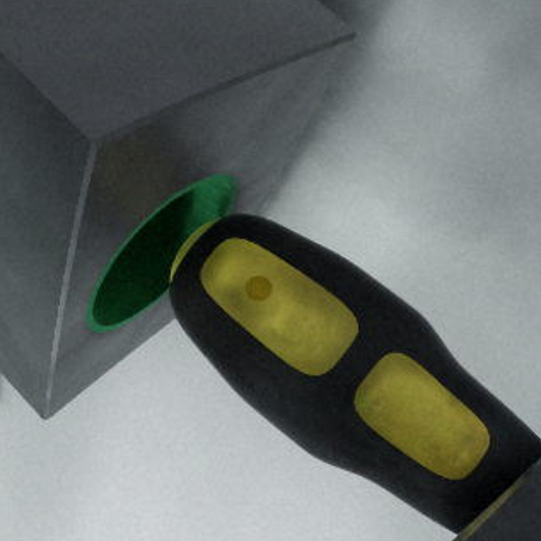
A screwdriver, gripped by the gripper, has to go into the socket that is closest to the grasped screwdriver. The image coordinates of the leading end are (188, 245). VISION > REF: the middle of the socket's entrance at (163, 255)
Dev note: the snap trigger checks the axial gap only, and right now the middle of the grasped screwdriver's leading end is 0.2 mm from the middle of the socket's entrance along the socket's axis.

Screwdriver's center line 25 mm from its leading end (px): (318, 347)
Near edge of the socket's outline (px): (137, 232)
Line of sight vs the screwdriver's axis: 71°
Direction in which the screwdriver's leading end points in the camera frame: [-0.79, -0.61, 0.00]
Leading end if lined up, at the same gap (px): (164, 256)
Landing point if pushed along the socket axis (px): (188, 244)
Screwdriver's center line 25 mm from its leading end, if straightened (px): (309, 358)
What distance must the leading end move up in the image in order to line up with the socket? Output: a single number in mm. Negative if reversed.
-3.6
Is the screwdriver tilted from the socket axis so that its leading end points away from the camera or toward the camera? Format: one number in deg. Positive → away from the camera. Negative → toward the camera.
1
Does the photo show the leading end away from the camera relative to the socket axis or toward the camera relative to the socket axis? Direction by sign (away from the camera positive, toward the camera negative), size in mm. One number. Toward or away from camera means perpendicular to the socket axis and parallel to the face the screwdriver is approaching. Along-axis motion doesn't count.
4.9
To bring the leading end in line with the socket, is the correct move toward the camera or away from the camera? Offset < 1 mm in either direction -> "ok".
Toward
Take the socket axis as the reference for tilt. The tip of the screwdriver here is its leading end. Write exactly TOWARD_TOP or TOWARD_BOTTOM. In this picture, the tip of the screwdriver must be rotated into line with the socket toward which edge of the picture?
TOWARD_TOP
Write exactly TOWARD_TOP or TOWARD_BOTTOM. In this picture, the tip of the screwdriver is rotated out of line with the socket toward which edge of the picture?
TOWARD_BOTTOM
